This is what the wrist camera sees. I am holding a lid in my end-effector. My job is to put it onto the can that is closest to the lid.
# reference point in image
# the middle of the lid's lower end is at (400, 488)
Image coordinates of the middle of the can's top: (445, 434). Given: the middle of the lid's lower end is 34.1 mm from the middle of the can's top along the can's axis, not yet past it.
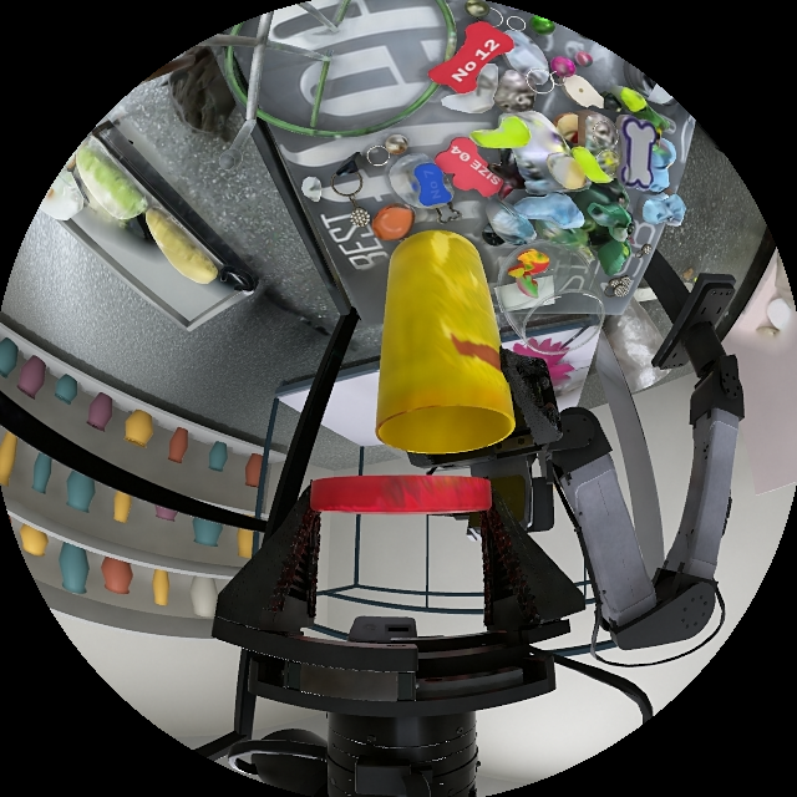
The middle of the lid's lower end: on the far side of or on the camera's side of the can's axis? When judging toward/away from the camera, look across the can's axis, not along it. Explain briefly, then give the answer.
Leading end at (400, 488), can at (445, 434)
Gap along the axis ≈ 34.1 mm
Pushed straight on, it lands at (401, 424)
Its miss has a component of 10.7 px towards the camera
Scale that way ≈ 0.62 px/mm
Offset = 10.7 / 0.62 = 17.3 mm
So: camera's side
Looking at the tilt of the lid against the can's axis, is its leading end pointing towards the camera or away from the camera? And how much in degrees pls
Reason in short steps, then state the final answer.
If it were straight, the lid would be seen about 81° from end-on
It's seen about 84° from end-on
Its rear end leans 84 - 81 = 3° away from the camera, so its leading end points towards the camera
So: towards, 3 degrees
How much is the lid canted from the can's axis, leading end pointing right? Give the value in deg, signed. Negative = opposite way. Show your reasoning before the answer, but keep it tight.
Leading end at (400, 488)
10 mm back along its center line: (401, 508)
If it were straight, that would be at (400, 507)
The difference has a component of 0.3 px right
At about 2.04 px/mm, that's 0.3 / 2.04 = 0.1 mm
Its rear end leans asin(0.1 / 10) = 1° that way, so its leading end points left
So: -1
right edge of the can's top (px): (513, 431)
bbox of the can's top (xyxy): [375, 404, 515, 453]
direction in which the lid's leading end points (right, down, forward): [0.00, -0.91, 0.41]
